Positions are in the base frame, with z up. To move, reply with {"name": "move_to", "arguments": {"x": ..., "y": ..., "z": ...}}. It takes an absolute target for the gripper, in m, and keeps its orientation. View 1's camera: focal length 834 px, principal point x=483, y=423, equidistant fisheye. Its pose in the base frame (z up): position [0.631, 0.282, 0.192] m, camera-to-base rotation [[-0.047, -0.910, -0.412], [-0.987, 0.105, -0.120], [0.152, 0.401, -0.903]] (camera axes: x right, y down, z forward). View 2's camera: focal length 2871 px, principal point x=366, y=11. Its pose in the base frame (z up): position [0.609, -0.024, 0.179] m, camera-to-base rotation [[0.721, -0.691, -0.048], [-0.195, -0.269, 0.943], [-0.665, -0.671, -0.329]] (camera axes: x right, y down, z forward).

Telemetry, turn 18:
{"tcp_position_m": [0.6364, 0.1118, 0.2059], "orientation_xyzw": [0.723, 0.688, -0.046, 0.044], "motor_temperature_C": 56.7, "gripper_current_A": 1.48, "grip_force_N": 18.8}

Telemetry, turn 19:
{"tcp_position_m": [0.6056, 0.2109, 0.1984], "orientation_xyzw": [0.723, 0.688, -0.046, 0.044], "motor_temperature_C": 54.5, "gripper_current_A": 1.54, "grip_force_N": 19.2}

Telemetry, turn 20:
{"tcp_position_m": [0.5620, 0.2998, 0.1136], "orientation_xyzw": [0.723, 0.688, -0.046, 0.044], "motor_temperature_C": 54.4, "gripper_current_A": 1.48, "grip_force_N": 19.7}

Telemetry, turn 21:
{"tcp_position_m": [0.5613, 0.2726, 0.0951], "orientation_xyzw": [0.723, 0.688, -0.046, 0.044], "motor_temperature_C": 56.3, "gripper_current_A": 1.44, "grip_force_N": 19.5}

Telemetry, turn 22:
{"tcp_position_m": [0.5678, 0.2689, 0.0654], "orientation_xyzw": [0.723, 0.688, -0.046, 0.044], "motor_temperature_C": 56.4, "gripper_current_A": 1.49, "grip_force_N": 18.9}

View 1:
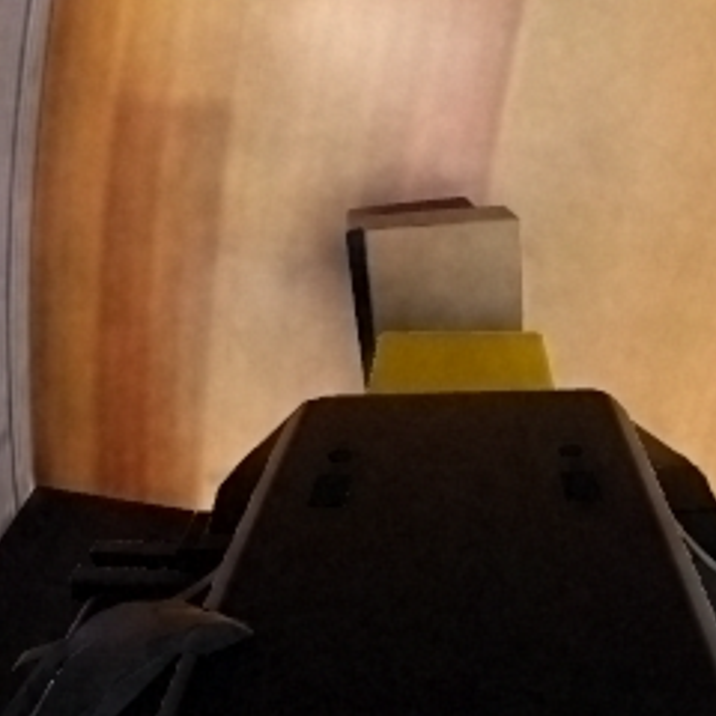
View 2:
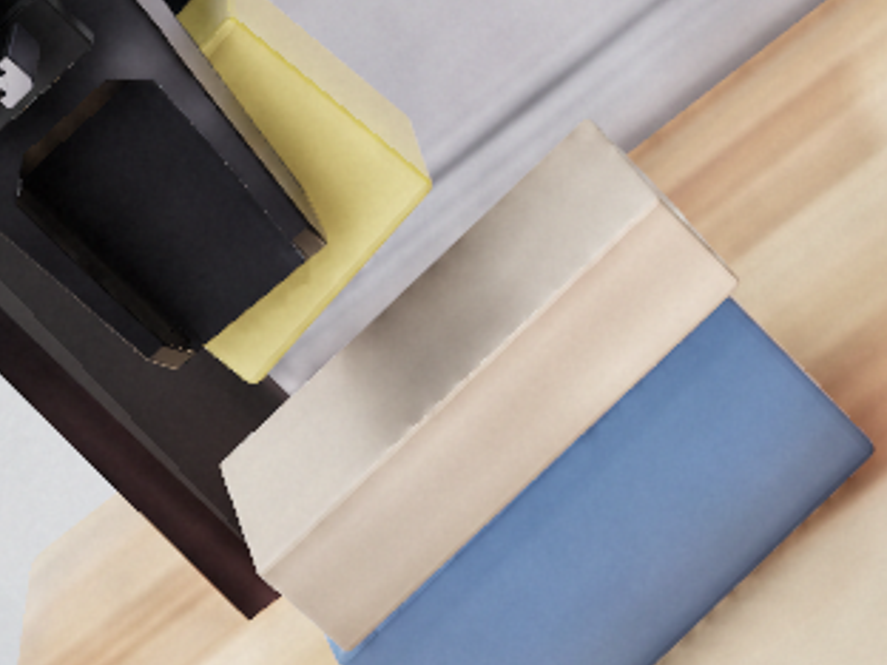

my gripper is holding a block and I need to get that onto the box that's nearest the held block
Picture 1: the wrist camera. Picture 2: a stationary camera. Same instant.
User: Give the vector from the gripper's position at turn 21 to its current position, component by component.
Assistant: [0.0065, -0.0037, -0.0297]
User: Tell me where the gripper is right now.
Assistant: [0.5678, 0.2689, 0.0654]
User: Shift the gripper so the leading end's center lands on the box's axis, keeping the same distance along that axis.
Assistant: {"name": "move_to", "arguments": {"x": 0.5679, "y": 0.2688, "z": 0.0654}}
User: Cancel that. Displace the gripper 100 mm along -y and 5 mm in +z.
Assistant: {"name": "move_to", "arguments": {"x": 0.5678, "y": 0.1689, "z": 0.0704}}
